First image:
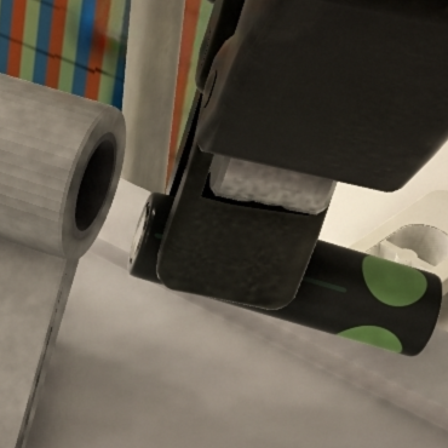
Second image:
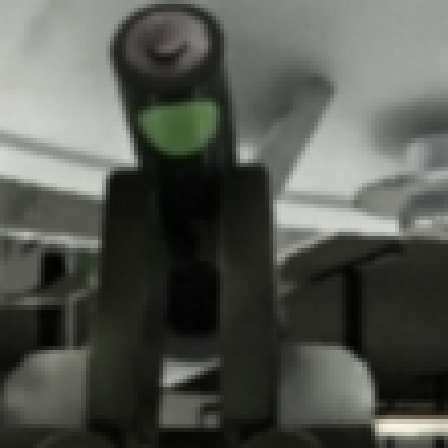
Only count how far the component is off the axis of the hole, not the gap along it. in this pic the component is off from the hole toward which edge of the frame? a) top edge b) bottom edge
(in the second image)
a
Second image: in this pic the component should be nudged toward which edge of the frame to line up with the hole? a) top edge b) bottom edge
b
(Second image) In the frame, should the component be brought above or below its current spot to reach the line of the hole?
Below
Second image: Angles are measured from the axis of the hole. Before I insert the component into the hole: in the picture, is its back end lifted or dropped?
Lifted
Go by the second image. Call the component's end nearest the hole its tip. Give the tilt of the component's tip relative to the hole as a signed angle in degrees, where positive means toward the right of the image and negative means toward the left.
+17°
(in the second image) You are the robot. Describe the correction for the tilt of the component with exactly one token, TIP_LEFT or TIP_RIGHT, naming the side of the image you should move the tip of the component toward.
TIP_LEFT
